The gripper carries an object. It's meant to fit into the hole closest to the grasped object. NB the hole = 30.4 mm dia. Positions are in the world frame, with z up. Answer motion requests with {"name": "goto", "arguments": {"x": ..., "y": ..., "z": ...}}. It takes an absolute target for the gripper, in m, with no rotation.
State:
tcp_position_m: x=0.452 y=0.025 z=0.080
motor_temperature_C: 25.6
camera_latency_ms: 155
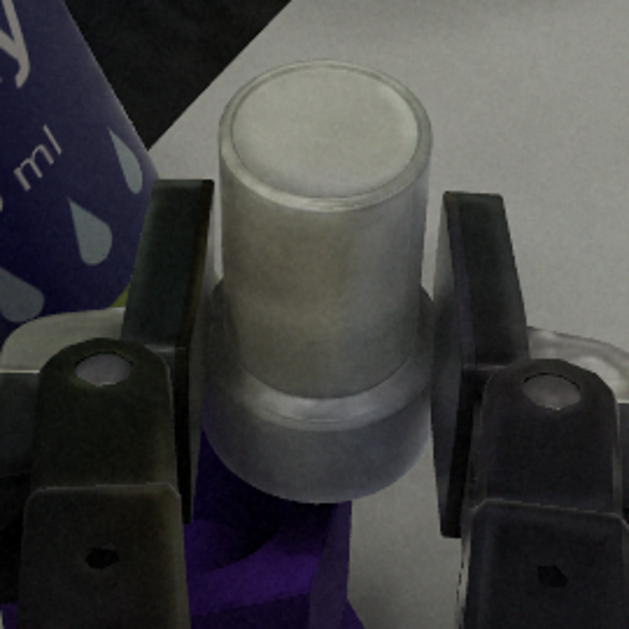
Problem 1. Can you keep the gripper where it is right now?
{"name": "goto", "arguments": {"x": 0.452, "y": 0.025, "z": 0.080}}
